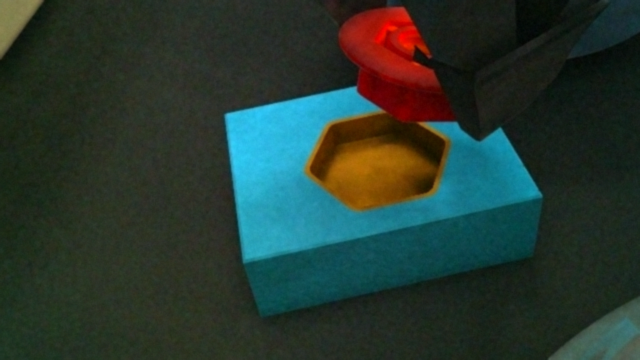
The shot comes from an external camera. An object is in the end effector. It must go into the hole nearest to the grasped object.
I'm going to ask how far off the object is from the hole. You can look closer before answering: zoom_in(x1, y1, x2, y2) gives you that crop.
zoom_in(270, 0, 620, 350)
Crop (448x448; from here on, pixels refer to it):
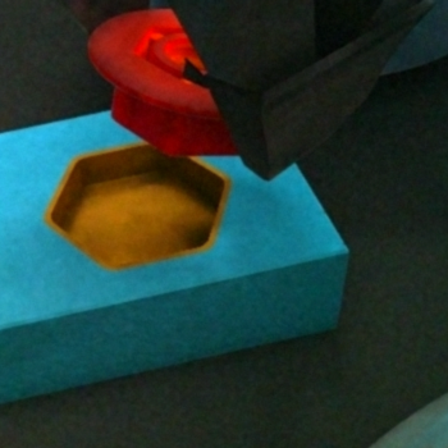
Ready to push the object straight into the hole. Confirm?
Not yet. Tilt the object's rear end 13° left and 8° to the near side, pivoting on its lower end. Shift the object 9.4 mm left. Then slide it straight in.
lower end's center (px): (187, 119)
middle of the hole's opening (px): (137, 199)
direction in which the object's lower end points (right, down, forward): [-0.11, 0.79, 0.60]
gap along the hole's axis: 17.5 mm
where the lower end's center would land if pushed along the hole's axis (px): (188, 194)
